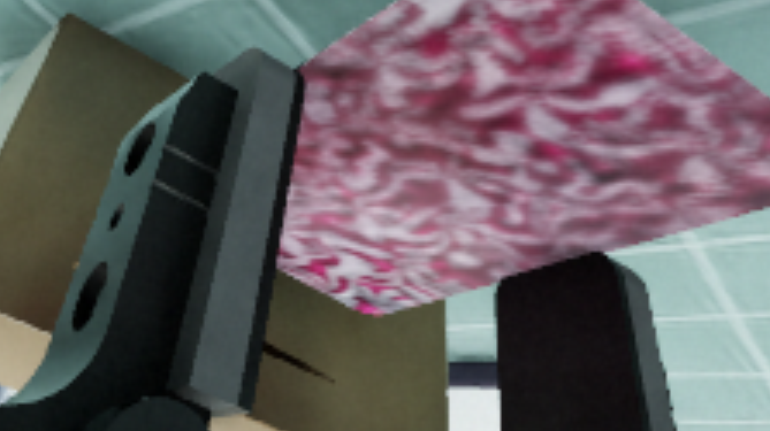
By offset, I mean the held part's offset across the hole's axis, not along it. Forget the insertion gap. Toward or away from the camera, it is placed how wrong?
Too far away from the camera
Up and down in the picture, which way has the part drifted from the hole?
Up
